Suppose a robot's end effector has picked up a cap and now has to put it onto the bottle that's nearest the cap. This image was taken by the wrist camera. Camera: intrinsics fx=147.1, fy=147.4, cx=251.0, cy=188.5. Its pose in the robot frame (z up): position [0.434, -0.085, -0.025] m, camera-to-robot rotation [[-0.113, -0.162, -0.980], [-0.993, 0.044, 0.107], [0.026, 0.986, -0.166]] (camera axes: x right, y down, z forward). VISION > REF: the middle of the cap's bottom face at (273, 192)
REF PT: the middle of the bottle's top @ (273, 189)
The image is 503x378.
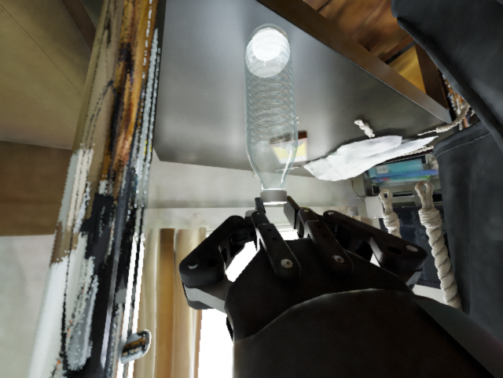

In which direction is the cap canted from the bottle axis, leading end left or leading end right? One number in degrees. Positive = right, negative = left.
0

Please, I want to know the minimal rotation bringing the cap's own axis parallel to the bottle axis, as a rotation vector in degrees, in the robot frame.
[0, -1, 0]

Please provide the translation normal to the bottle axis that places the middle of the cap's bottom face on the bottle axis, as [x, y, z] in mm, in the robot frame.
[1.7, -0.3, 0.0]

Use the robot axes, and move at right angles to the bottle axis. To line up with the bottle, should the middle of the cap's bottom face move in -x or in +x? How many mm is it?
Unclear from this view: somewhere between 19 mm -x and 9 mm +x. A closer look or another angle would help.

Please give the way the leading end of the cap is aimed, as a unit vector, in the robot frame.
[-0.01, 0.01, -1.00]

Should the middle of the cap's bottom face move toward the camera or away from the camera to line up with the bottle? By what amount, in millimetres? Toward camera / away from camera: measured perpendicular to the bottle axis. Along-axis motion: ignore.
Can't tell exactly from this view: probably between 16 mm toward and 13 mm away. I'd look again from closer, or from another side.
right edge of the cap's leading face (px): (286, 191)
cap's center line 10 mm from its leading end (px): (273, 201)
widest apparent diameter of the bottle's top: 23 px
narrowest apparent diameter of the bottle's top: 4 px
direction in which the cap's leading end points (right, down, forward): [-0.03, -0.98, 0.18]
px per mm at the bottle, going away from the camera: 0.1
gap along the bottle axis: 3 mm
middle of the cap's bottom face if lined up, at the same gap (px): (273, 192)
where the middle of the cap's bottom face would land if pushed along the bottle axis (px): (273, 190)
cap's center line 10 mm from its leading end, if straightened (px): (273, 201)
